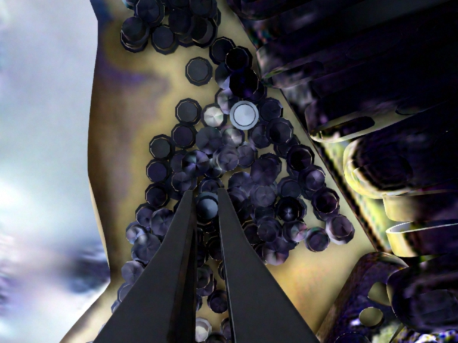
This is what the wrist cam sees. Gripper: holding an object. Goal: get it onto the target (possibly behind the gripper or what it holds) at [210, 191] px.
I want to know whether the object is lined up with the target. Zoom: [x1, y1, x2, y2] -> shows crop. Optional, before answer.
[160, 150, 260, 250]
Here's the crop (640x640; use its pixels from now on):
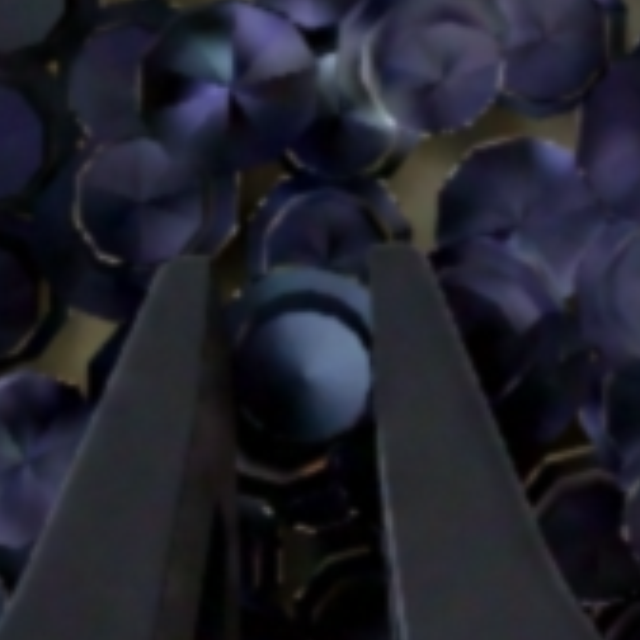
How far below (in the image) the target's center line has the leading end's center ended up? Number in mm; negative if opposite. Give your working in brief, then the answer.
Leading end at (305, 352), target at (325, 262)
Gap along the axis ≈ 7.8 mm
Pushed straight on, it lands at (314, 324)
Its miss has a component of 61.7 px down in the image
Scale that way ≈ 13.13 px/mm
Offset = 61.7 / 13.13 = 4.7 mm
So: 4.7
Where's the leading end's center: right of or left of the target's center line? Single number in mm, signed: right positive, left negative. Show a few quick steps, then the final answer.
Leading end at (305, 352), target at (325, 262)
Gap along the axis ≈ 7.8 mm
Pushed straight on, it lands at (314, 324)
Its miss has a component of 12.4 px left
Scale that way ≈ 13.45 px/mm
Offset = 12.4 / 13.45 = 0.9 mm
So: -0.9
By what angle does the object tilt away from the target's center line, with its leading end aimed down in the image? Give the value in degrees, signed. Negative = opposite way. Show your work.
Leading end at (305, 352)
10 mm back along its center line: (302, 401)
If it were straight, that would be at (292, 393)
The difference has a component of 9.0 px down in the image
At about 14.78 px/mm, that's 9.0 / 14.78 = 0.6 mm
Its back end leans asin(0.6 / 10) = 3° that way, so its leading end points up in the image
So: -3
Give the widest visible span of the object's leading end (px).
187 px
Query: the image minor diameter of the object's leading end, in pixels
174 px
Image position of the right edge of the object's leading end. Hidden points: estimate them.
(399, 350)
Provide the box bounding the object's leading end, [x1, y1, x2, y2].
[212, 263, 397, 438]
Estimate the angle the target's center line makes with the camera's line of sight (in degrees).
13 degrees
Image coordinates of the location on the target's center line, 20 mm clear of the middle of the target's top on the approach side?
(303, 332)
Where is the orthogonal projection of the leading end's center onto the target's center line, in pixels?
(317, 287)
